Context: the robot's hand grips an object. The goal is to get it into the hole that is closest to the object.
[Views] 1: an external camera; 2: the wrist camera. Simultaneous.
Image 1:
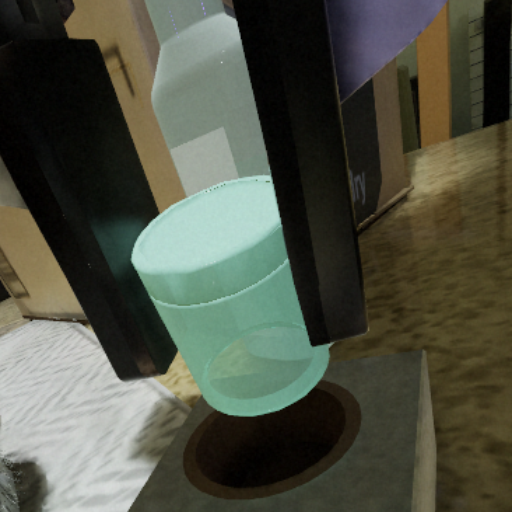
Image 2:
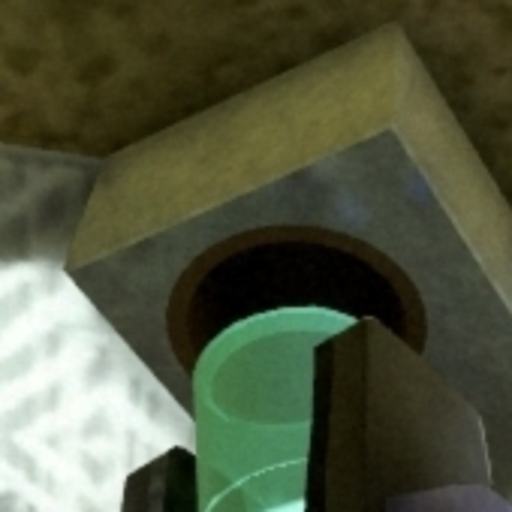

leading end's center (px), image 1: (262, 367)
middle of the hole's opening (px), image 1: (267, 431)
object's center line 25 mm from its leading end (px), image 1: (209, 223)
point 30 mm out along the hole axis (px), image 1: (204, 269)
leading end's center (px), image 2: (289, 369)
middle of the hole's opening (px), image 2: (297, 328)
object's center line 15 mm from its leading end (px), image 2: (301, 476)
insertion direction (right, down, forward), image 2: [-0.01, -0.52, 0.86]
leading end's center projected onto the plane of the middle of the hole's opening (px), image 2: (296, 306)
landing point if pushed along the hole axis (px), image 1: (281, 419)
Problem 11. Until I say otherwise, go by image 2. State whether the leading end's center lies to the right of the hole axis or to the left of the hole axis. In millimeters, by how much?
left, 0.4 mm
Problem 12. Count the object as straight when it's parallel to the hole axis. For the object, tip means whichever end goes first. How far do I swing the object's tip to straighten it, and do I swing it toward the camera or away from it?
6°, away from the camera
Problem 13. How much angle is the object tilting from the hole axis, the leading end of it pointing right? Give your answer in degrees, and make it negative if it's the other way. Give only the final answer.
-11
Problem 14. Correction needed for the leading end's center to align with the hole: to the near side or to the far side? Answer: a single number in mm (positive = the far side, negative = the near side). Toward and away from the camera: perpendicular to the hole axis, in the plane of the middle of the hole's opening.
3.8
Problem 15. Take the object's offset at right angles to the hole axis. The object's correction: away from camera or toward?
Away from the camera.
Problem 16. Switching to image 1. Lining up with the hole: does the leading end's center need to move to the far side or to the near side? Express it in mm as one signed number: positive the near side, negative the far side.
2.0
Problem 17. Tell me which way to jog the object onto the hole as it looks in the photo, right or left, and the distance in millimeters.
Left, 3.2 millimeters
